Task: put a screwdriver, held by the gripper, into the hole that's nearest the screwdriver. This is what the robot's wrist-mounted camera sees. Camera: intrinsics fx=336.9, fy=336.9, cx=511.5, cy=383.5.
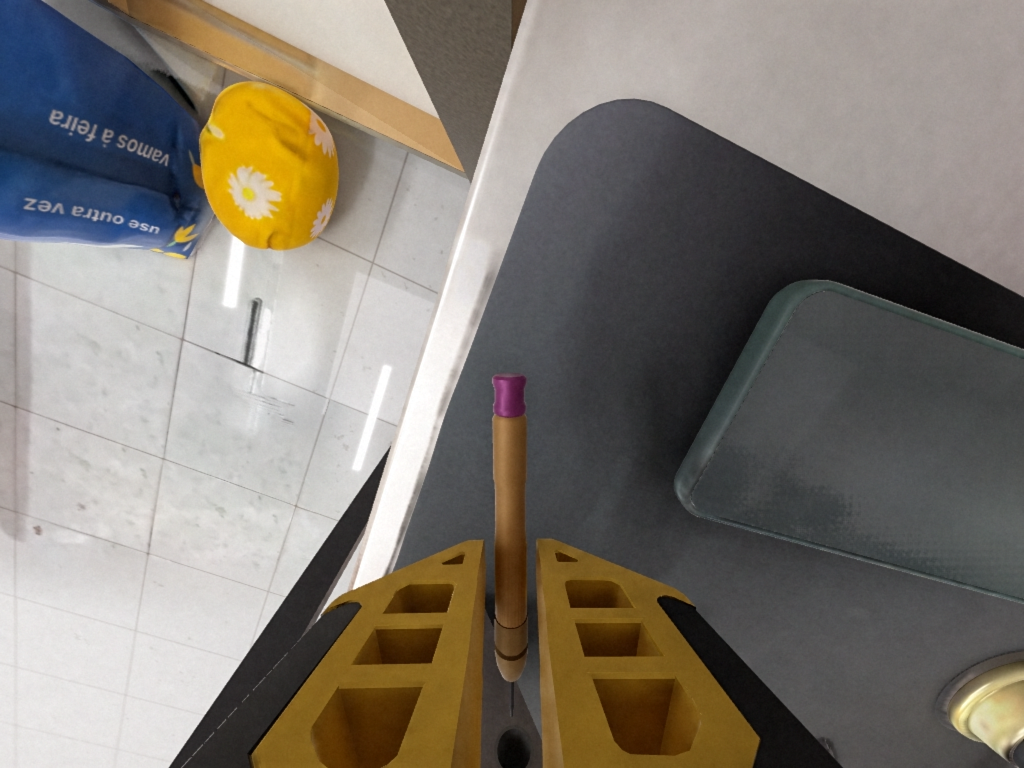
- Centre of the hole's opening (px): (513,750)
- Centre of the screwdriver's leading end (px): (511,715)
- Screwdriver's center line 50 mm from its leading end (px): (510,556)
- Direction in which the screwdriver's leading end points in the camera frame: [0.01, 0.98, 0.18]
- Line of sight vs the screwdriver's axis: 35°
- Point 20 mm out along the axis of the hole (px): (513,706)
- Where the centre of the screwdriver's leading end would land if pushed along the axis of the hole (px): (512,747)

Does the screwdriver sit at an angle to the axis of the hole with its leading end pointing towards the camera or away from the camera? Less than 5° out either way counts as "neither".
Towards

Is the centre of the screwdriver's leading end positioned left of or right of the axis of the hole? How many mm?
0 mm

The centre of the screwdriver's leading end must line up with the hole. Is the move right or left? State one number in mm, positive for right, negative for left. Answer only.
0

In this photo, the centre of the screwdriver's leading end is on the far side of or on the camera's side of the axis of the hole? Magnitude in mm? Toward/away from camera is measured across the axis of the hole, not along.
Far side, 1 mm

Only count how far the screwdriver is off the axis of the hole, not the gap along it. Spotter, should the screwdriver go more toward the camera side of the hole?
Yes
